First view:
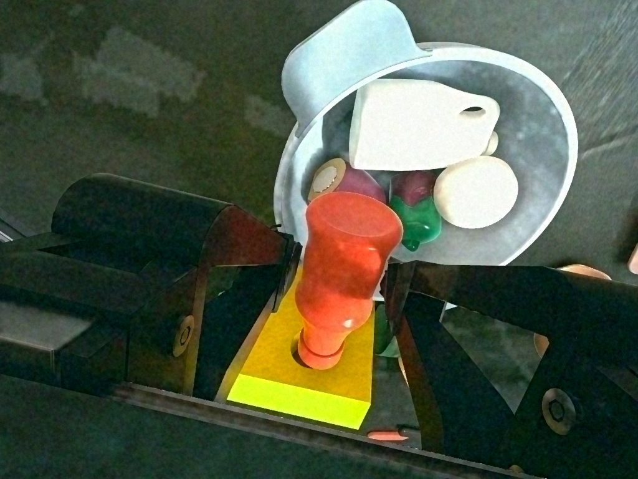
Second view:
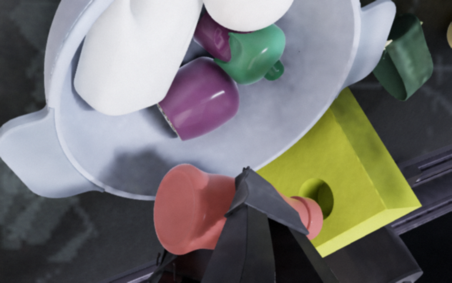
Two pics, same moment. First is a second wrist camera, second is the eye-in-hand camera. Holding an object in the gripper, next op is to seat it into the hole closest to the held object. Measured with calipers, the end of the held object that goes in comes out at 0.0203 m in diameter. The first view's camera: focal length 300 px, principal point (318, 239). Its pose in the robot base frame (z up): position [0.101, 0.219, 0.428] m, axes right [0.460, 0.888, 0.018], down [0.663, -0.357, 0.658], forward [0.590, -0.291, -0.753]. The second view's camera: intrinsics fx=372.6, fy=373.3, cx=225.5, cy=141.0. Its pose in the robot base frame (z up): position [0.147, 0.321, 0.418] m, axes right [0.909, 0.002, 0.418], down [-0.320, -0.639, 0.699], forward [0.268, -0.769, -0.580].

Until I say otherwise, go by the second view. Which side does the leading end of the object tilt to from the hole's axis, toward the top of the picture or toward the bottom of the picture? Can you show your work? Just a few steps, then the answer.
Leading end at (306, 219)
50 mm back along its center line: (227, 212)
If it were straight, that would be at (226, 227)
The difference has a component of 14.9 px toward the top of the picture
At about 2.59 px/mm, that's 14.9 / 2.59 = 5.8 mm
Its tail end leans asin(5.8 / 50) = 7° that way, so its leading end points toward the bottom of the picture
Answer: down
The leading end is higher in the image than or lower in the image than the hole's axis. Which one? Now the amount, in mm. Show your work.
Leading end at (306, 219), hole at (315, 199)
Gap along the axis ≈ 20.1 mm
Pushed straight in, it lands at (331, 216)
Its miss has a component of 18.1 px toward the bottom of the picture
Scale that way ≈ 1.94 px/mm
Offset = 18.1 / 1.94 = 9.3 mm
Answer: lower, 9.3 mm
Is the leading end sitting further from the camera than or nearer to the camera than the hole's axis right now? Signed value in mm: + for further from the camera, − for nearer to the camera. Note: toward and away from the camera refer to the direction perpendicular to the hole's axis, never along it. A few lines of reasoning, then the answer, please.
The second view: leading end at (306, 219), hole at (315, 199)
The first view: leading end at (319, 350), hole at (311, 347)
Let g be the gap along the axis, d the offset away from the second view's camera, and s the offset downward in the second view
s ≈ 9.3 mm
In the second view it looks 4.8 mm out along the axis: 0.6 g + 0.8 d - 0.03 s = 4.8
In the first view it looks 3.5 mm across the axis (right is positive): -0.89 d - 0.46 s = 3.5
Solving: g = 20.1 mm, d = -8.7 mm
Answer: -8.7
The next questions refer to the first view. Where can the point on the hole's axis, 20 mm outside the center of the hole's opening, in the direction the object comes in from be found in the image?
(314, 326)
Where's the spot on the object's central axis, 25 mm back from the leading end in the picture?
(328, 315)
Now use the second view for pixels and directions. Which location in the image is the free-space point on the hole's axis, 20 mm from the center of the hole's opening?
(290, 200)
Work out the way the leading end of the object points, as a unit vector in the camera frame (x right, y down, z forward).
[0.76, 0.18, 0.62]
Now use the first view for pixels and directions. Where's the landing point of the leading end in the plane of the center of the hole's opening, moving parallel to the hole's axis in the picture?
(315, 370)
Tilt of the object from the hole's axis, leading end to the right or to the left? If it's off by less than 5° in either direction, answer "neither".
neither
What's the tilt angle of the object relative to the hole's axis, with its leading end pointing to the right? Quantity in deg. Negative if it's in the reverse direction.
-4
